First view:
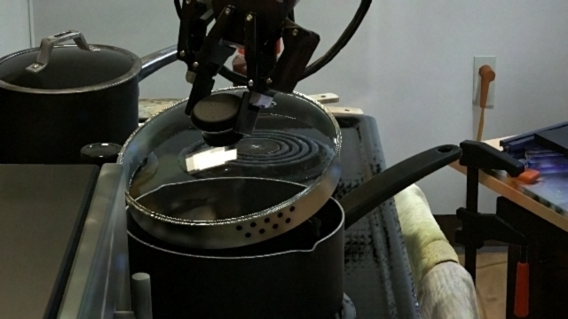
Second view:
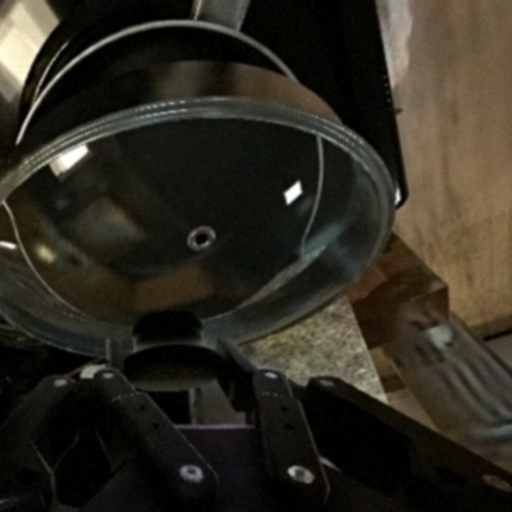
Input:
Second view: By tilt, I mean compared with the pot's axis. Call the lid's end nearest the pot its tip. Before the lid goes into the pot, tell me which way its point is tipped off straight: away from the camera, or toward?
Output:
Toward
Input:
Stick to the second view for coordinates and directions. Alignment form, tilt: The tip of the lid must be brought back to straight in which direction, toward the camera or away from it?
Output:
The tip must be brought back 19° away from the camera.
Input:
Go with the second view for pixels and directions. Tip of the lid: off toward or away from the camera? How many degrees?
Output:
Toward, 19°
